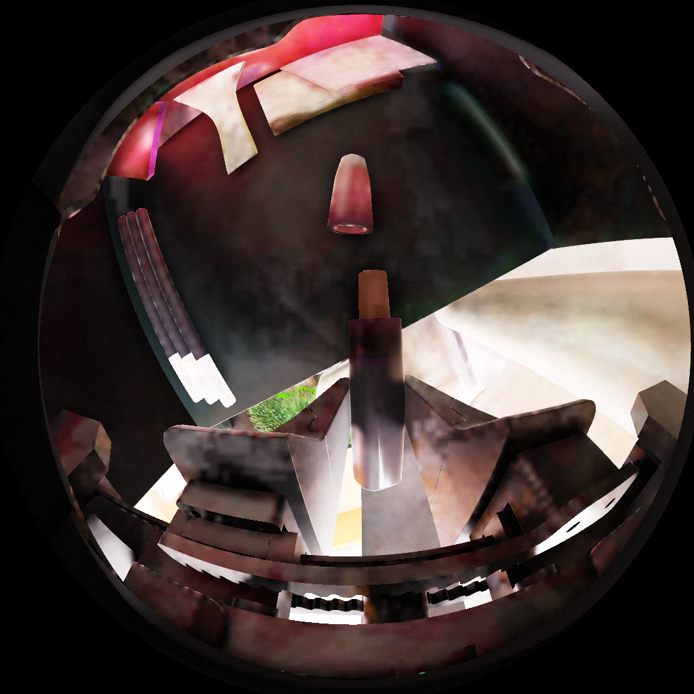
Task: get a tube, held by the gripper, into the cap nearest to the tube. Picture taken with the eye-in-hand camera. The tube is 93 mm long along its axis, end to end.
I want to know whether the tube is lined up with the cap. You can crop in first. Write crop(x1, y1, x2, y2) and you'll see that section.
crop(340, 190, 510, 360)
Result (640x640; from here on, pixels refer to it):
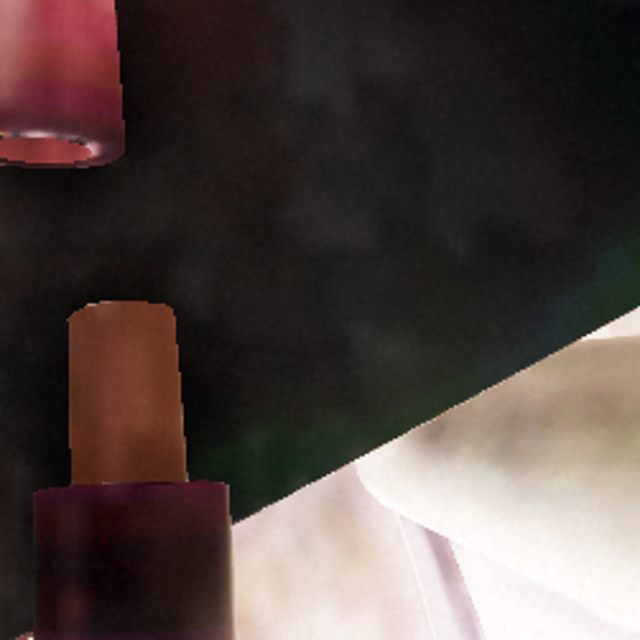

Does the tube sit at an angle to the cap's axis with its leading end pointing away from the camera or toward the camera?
Away

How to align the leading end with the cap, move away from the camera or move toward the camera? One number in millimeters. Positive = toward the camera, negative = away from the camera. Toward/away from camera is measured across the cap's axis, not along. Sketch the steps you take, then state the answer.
Leading end at (120, 311), cap at (37, 150)
Gap along the axis ≈ 18.0 mm
Pushed straight in, it lands at (127, 152)
Its miss has a component of 2.5 px toward the camera
Scale that way ≈ 2.18 px/mm
Offset = 2.5 / 2.18 = 1.1 mm
So: -1.1

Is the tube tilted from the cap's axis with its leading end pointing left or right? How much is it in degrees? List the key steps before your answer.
Leading end at (120, 311)
30 mm back along its center line: (134, 586)
If it were straight, that would be at (105, 580)
The difference has a component of 26.9 px right
At about 9.04 px/mm, that's 26.9 / 9.04 = 3.0 mm
Its back end leans asin(3.0 / 30) = 6° that way, so its leading end points left
So: Left, 6°

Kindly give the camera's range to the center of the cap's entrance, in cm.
10.7 cm

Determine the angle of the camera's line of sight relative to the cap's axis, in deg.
76°

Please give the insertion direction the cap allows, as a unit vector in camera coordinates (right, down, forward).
[0.05, -0.97, -0.22]
